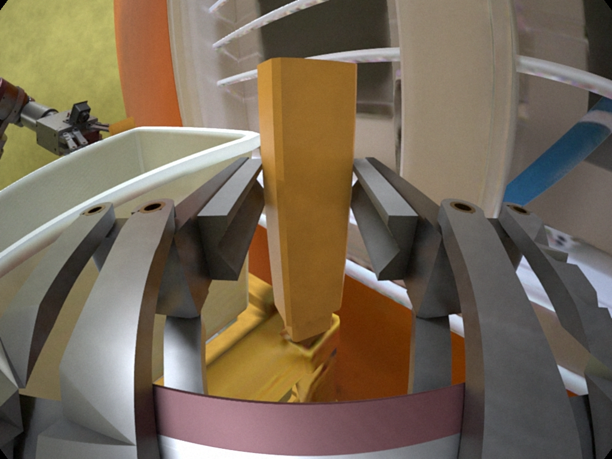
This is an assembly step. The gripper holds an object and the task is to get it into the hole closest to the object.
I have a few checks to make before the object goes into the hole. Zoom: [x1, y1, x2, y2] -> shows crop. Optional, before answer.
[210, 160, 410, 360]
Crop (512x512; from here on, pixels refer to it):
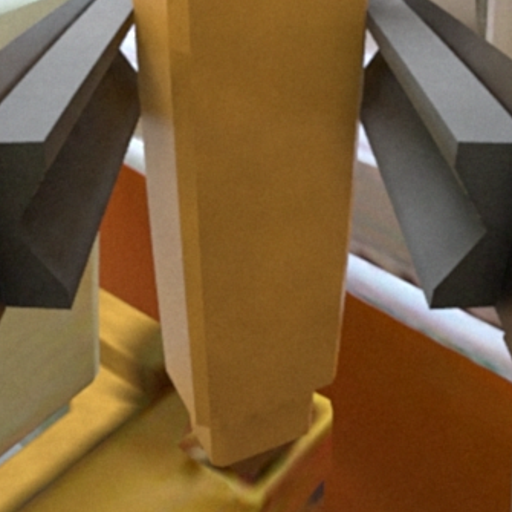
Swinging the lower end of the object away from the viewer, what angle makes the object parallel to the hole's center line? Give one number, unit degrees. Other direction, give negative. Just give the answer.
1
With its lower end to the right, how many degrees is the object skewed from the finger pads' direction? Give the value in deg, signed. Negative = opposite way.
0
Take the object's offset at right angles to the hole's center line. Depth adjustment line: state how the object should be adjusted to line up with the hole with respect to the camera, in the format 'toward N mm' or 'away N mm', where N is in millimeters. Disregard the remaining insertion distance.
away 5.0 mm
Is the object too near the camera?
Yes
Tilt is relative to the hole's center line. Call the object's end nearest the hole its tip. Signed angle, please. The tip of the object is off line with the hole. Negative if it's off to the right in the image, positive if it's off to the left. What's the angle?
5°
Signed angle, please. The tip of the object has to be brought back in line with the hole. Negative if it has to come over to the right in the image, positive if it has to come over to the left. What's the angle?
-5°
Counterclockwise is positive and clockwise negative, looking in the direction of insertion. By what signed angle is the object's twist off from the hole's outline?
-25°
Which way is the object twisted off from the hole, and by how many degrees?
Clockwise, 25°
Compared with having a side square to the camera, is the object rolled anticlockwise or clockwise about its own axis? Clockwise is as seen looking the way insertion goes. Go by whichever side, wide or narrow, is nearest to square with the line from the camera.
Anticlockwise
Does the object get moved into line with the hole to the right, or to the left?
right
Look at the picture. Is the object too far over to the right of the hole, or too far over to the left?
left
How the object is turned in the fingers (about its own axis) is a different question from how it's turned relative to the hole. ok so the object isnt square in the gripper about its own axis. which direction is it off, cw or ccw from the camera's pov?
ccw
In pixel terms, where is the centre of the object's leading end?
(251, 427)
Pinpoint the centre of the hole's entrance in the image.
(255, 426)
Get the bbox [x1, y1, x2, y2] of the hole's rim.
[194, 380, 314, 478]
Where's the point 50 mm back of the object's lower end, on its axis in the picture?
(250, 264)
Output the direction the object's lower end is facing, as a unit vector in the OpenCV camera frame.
[0.01, 0.87, 0.49]
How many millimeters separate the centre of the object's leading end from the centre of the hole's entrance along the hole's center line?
6.3 mm
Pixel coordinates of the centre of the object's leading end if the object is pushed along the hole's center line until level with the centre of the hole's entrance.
(253, 442)
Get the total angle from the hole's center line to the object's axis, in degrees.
5 deg
